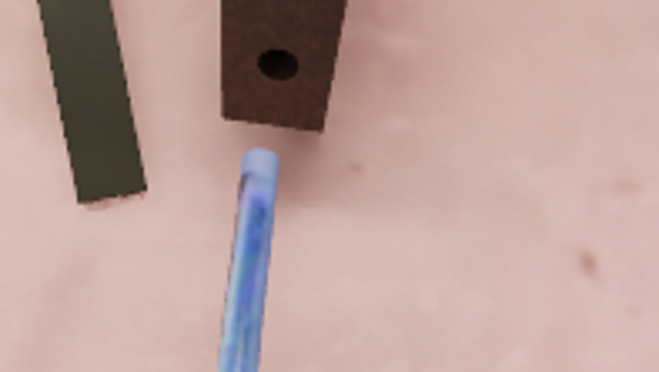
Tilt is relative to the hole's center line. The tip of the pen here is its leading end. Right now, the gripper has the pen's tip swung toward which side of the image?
Left

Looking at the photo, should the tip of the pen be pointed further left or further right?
It should be pointed further right.

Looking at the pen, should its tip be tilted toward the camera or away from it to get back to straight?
away

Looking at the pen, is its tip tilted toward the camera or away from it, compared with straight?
toward

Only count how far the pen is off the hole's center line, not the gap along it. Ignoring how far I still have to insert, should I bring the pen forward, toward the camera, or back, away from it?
I should bring it forward.

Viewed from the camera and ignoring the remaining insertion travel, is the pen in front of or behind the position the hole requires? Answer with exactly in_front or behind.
behind
